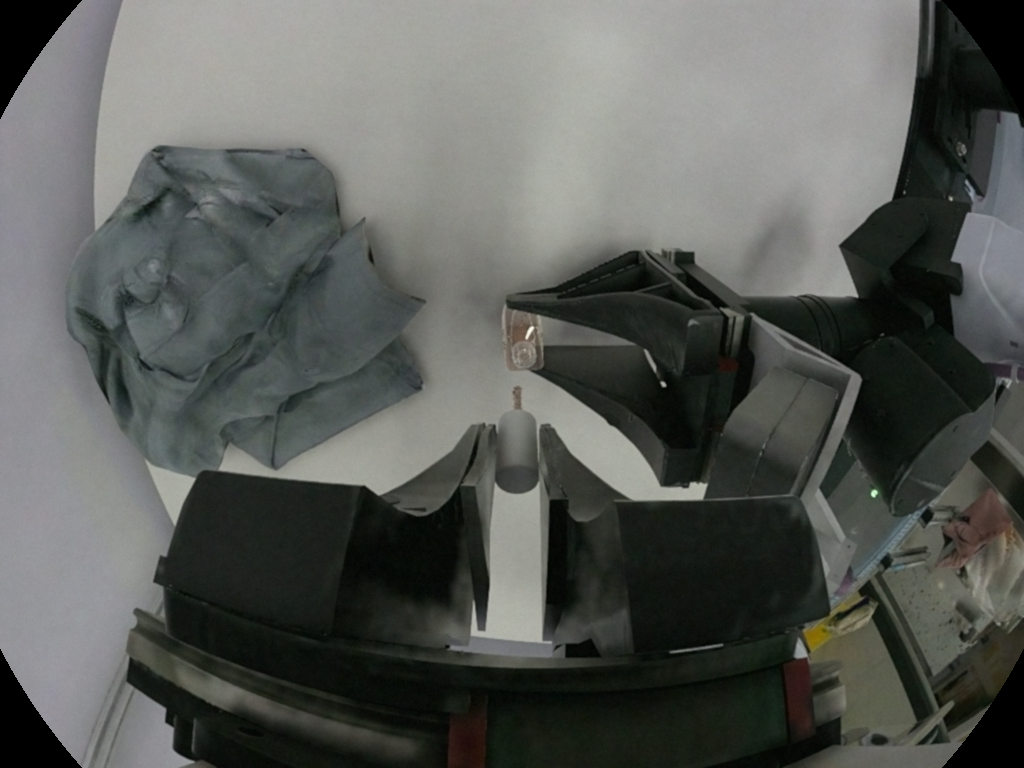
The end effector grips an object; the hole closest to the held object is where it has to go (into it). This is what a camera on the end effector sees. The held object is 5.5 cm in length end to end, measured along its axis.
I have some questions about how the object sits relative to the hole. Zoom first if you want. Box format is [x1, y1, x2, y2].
[460, 350, 570, 460]
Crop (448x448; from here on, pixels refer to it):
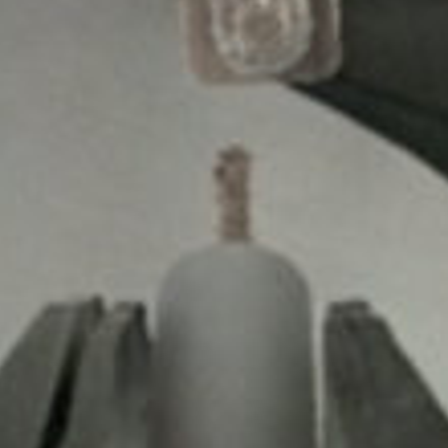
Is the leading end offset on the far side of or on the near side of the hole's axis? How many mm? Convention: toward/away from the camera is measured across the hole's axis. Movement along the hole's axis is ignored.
4.0 mm to the far side
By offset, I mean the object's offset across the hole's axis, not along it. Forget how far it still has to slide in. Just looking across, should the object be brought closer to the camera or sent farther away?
closer
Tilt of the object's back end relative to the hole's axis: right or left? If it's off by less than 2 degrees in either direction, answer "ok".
ok
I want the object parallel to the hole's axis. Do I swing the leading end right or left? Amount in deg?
0 degrees
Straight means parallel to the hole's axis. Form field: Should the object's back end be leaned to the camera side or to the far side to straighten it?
The back end should be leaned 4° to the camera side.
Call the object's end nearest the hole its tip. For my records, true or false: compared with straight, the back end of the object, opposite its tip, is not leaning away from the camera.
False
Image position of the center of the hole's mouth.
[261, 36]
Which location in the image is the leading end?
[234, 157]
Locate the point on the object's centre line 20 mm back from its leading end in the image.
[233, 273]
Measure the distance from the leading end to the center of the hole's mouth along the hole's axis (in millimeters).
21.0
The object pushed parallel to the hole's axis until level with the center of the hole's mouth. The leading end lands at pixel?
[234, 66]
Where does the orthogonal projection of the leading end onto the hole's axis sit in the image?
[264, 124]
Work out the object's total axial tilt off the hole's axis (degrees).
4
